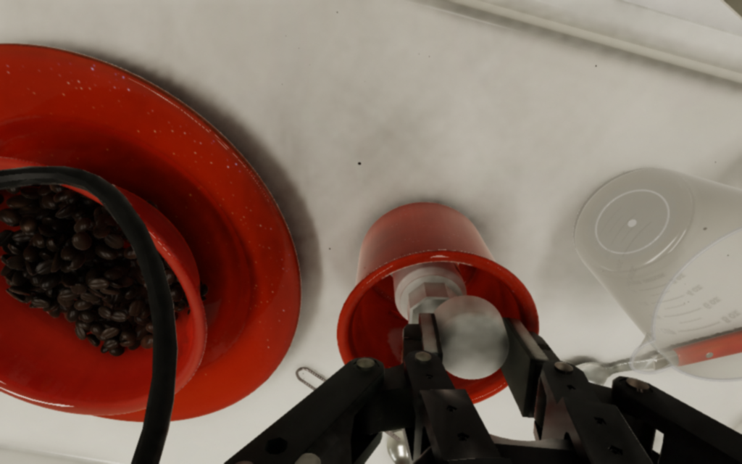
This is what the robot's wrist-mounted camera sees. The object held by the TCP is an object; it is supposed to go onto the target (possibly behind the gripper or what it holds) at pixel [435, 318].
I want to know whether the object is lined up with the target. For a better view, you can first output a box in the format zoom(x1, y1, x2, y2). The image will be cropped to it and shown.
zoom(410, 230, 590, 410)
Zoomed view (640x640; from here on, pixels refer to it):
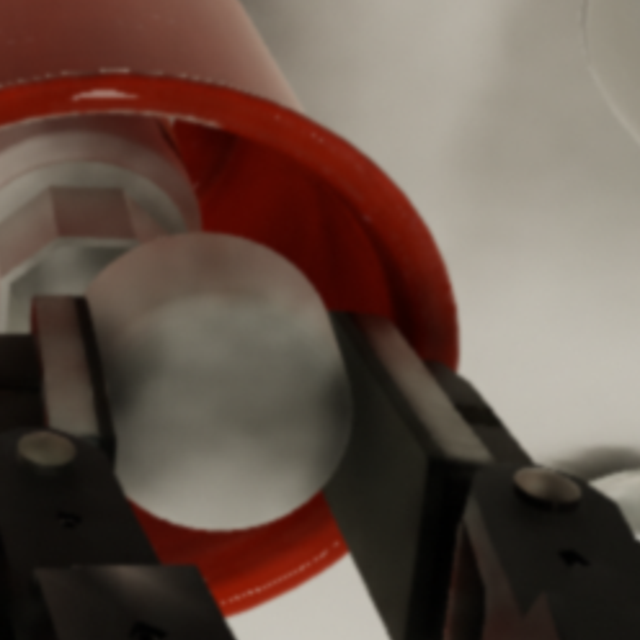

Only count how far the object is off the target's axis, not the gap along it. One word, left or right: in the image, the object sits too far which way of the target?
right

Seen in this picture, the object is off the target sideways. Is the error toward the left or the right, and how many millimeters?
Toward the right, 12.0 mm

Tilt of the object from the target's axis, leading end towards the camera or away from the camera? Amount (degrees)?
away, 11°

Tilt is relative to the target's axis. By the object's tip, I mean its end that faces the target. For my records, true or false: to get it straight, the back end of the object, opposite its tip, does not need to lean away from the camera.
False

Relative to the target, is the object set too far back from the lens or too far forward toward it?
Too far forward toward the lens, 2.3 mm.

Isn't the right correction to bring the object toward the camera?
No

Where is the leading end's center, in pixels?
(198, 353)

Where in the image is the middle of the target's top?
(90, 314)

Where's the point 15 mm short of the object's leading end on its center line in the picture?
(220, 420)

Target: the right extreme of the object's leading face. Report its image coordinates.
(330, 325)

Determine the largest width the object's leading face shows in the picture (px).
267 px

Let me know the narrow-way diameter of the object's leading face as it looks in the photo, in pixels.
234 px

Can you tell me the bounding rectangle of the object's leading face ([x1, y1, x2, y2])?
[66, 232, 332, 467]

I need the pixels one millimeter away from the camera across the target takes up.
6.0

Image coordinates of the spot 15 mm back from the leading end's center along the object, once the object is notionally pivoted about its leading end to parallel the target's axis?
(225, 441)

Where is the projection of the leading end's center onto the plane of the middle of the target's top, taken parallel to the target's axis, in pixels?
(176, 281)
